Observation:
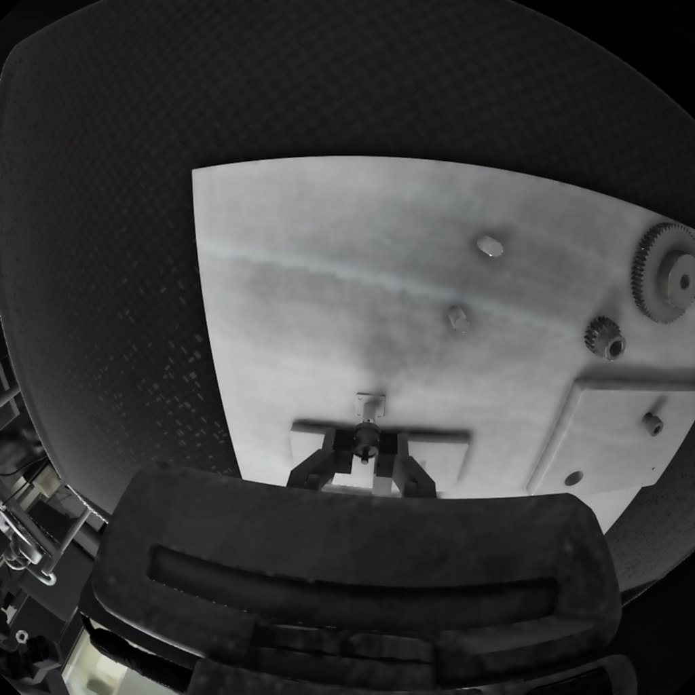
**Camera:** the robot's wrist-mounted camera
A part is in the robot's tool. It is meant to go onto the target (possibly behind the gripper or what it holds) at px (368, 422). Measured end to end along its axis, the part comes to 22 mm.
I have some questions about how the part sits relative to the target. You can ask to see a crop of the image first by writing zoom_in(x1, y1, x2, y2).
zoom_in(330, 380, 430, 480)
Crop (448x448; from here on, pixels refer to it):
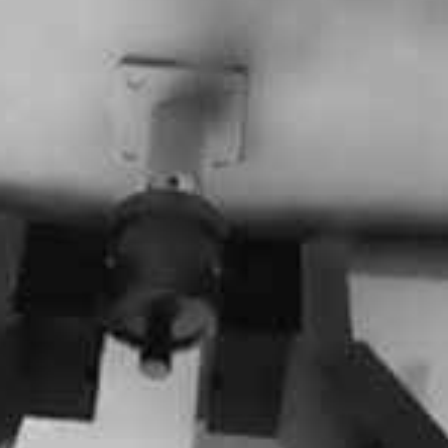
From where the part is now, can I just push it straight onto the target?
No. Tilt the part's back end 7 deg toward the viewer, pivoting on its leading end. Shift the part 2 mm away from the viewer. Then guide it straight on.
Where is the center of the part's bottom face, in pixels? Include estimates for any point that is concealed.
[167, 227]
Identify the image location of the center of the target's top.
[170, 191]
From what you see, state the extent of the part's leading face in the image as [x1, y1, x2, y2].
[106, 185, 228, 266]
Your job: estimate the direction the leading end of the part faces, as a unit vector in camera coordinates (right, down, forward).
[0.11, -0.55, 0.83]
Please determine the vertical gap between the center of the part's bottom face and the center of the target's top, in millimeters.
10 mm
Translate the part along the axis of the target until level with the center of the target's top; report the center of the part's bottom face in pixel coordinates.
[172, 177]
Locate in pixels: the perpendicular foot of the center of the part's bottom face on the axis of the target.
[165, 241]
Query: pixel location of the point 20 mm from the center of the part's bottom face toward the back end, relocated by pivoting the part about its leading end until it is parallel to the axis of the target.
[154, 343]
